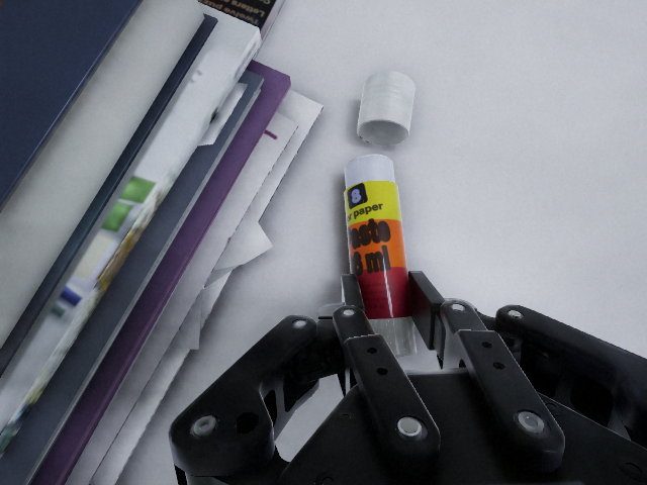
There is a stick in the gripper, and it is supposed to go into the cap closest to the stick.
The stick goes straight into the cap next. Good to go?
Not yet. Tilt the stick's back end 13° left, pivoting on its leading end. Shift the stick 5.5 mm right and 1.1 mm to the near side. Then push it straight in.
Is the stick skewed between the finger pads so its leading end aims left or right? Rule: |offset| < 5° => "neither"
neither
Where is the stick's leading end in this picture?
(368, 163)
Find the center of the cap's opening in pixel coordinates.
(382, 133)
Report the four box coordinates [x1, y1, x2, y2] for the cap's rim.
[358, 120, 407, 145]
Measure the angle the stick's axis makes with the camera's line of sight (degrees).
66
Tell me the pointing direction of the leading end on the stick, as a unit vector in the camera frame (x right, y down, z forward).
[-0.06, -0.98, 0.20]
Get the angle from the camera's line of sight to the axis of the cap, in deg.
61
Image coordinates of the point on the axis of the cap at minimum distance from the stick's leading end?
(378, 163)
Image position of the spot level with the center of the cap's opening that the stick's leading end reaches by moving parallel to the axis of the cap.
(372, 133)
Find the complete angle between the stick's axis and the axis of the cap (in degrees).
13
